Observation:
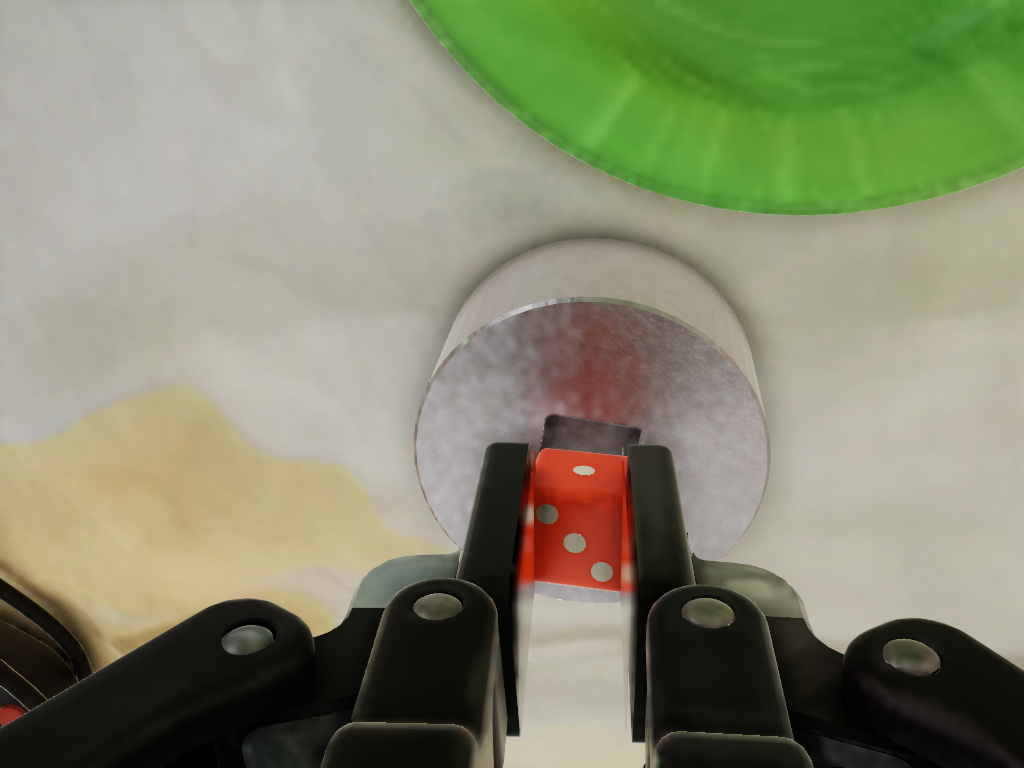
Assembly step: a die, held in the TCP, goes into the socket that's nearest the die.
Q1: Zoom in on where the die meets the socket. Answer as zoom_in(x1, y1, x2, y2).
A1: zoom_in(430, 290, 710, 570)
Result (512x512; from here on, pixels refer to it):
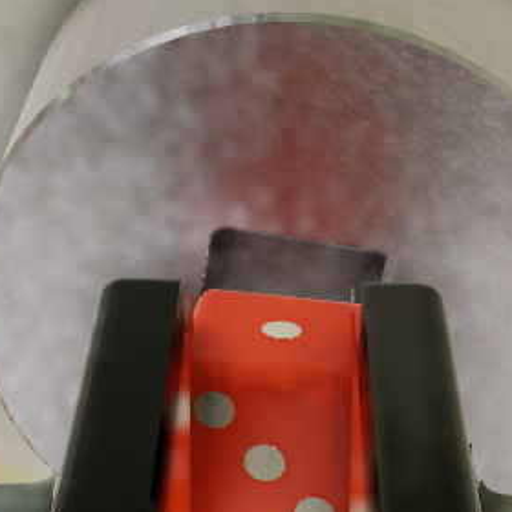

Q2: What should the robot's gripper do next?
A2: Tilt the die's tail end 4 degrees to the right and 6 degrees away from the viewer, pivoting on its leading end. Twist it 7 degrees clockwise, as seen from its tail end. Then slide it straight in.

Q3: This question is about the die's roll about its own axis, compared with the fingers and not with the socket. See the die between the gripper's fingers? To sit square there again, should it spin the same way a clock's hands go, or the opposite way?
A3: It should spin the opposite way to a clock's hands, by 2°.

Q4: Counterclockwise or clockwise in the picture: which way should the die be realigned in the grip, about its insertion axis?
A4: counterclockwise

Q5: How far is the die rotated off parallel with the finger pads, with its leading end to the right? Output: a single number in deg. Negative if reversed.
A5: 6

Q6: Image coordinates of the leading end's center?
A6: (287, 374)

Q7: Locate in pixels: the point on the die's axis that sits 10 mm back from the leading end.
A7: (273, 429)

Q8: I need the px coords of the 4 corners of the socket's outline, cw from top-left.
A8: (211, 223), (398, 254), (364, 408), (186, 378)

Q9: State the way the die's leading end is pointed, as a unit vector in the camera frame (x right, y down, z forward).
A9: [0.18, -0.34, 0.92]

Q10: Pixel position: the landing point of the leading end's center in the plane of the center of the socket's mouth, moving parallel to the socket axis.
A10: (292, 319)
